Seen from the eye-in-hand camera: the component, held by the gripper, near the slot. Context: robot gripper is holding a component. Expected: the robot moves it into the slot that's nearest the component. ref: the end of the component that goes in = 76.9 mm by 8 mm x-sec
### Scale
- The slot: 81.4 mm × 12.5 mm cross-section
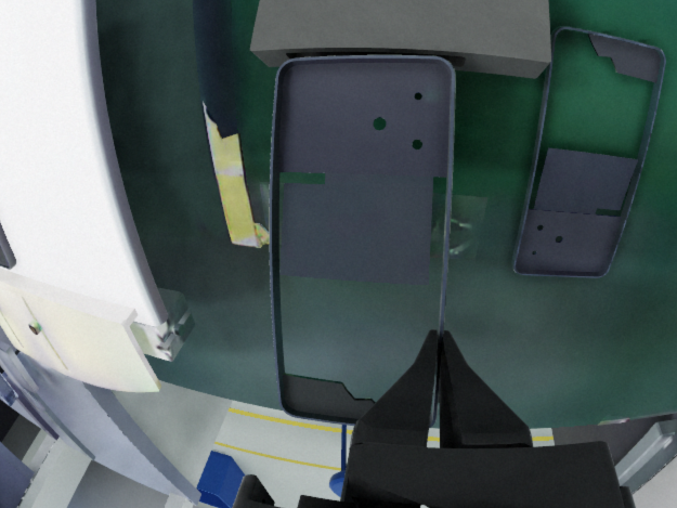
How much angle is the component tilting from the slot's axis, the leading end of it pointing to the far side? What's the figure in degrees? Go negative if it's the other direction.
-2.3
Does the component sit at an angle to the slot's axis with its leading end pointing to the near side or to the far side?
near side
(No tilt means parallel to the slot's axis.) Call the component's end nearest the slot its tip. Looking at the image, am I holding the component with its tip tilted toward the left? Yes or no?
Yes
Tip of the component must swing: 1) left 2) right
2
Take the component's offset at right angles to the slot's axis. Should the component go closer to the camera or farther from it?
Farther
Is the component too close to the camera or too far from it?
Too close
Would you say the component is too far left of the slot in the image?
Yes
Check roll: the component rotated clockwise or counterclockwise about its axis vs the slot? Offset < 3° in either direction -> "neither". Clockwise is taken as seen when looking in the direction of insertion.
neither
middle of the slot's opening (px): (374, 57)
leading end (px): (364, 56)
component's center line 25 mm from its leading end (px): (361, 113)
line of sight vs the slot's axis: 68.1°
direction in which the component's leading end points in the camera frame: [0.04, -1.00, -0.08]
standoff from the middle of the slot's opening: 4 mm
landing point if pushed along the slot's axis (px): (365, 48)
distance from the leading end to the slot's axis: 11 mm
